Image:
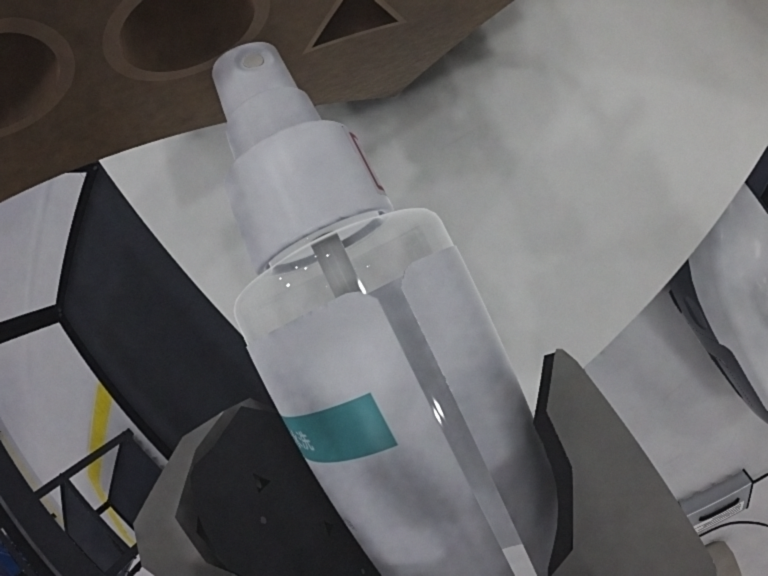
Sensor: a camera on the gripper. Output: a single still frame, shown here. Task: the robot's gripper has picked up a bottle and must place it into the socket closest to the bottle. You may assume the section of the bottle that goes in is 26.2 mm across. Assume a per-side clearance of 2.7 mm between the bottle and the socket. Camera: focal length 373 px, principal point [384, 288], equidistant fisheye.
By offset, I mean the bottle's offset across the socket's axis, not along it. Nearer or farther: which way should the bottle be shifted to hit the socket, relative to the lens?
Nearer
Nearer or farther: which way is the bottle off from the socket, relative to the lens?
Farther
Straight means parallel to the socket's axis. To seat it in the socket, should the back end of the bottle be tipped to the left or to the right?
left
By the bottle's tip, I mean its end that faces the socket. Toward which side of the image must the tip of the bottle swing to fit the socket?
Right
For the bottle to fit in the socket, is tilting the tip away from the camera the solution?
No
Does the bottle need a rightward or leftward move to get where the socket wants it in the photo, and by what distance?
Leftward, 9.8 mm
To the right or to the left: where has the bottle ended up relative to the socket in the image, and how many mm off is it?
To the right, 9.8 mm
